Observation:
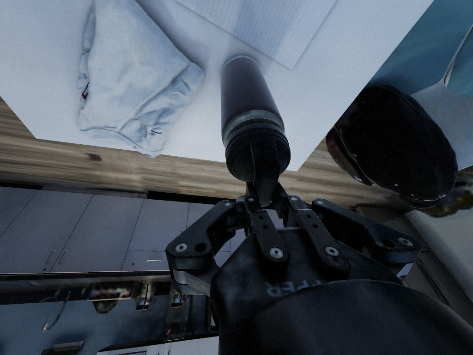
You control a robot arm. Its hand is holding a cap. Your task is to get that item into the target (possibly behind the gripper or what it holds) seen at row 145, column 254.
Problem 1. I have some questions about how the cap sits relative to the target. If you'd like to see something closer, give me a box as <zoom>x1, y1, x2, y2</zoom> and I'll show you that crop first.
<zoom>200, 90, 330, 220</zoom>
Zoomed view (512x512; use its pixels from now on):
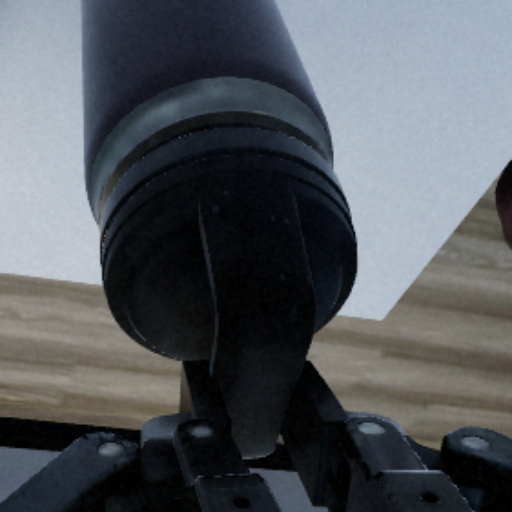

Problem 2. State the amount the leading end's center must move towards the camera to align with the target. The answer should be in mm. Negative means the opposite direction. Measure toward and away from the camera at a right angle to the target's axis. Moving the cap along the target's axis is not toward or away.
-1.0

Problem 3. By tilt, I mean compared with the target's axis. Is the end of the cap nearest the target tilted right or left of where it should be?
right

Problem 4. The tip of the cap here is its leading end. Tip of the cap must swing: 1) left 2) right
1

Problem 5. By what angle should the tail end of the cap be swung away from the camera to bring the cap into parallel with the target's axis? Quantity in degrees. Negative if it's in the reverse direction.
1

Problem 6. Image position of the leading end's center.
(218, 217)

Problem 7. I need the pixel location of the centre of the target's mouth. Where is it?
(216, 217)

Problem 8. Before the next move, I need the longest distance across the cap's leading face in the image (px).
217

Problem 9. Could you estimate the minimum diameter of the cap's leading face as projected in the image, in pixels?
165

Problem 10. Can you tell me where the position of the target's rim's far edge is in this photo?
(231, 287)

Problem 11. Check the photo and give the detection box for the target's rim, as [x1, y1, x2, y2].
[110, 122, 322, 290]

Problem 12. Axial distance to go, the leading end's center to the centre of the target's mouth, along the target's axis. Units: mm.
1.6 mm

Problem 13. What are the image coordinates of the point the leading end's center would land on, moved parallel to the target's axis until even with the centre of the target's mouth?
(217, 214)
